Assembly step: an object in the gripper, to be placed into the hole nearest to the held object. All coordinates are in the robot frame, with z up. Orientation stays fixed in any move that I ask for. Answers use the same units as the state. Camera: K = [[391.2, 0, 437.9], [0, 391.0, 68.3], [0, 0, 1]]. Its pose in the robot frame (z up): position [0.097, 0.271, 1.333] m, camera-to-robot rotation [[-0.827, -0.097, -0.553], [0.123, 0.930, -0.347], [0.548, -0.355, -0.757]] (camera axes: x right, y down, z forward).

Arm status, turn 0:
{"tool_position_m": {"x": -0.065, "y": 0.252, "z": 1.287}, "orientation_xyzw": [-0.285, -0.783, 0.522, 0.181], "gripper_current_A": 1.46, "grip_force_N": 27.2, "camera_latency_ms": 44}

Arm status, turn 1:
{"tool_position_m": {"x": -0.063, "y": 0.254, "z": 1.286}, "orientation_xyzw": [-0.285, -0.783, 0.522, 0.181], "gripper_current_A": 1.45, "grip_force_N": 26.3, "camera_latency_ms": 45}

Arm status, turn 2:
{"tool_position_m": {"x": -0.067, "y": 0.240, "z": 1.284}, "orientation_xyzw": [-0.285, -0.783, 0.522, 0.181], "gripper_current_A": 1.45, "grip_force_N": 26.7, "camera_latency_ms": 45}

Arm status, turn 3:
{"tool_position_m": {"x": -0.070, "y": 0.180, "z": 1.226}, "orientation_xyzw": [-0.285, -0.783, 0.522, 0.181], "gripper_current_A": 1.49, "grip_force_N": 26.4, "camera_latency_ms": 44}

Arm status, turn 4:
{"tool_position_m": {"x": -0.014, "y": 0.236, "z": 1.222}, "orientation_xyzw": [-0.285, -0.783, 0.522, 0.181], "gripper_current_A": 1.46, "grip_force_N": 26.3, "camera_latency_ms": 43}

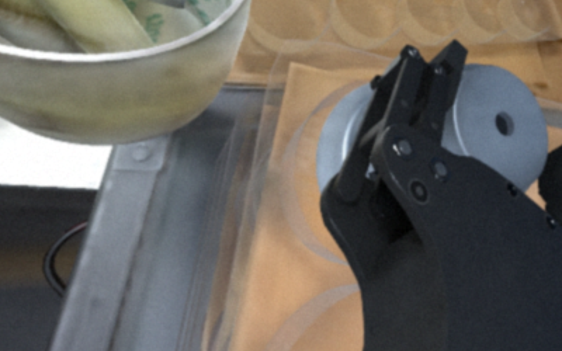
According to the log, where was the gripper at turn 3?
{"x": -0.070, "y": 0.180, "z": 1.226}
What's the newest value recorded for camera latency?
43 ms
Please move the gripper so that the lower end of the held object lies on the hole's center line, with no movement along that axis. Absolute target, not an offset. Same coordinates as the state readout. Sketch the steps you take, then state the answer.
Now at {"x": -0.014, "y": 0.236, "z": 1.222}
Move by {"x": 0.004, "y": 0.001, "z": 0.000}
x: -0.014 + 0.004 = -0.010
y: 0.236 + 0.001 = 0.237
z: 1.222 + 0.000 = 1.222
=> {"x": -0.010, "y": 0.237, "z": 1.222}
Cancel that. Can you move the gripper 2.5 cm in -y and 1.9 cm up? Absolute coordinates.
{"x": -0.014, "y": 0.211, "z": 1.241}
